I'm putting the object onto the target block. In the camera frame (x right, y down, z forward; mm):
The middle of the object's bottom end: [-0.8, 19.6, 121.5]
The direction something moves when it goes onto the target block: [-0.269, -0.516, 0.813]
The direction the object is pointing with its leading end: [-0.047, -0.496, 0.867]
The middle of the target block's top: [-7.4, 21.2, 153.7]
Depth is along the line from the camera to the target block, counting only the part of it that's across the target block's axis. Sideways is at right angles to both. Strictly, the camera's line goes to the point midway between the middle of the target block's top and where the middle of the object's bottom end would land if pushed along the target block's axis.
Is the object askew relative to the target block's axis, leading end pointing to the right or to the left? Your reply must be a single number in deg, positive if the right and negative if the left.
11.8

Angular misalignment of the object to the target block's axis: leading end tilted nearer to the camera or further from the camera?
Further

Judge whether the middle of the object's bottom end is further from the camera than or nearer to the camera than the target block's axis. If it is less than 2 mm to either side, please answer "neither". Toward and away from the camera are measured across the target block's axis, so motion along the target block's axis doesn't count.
Nearer
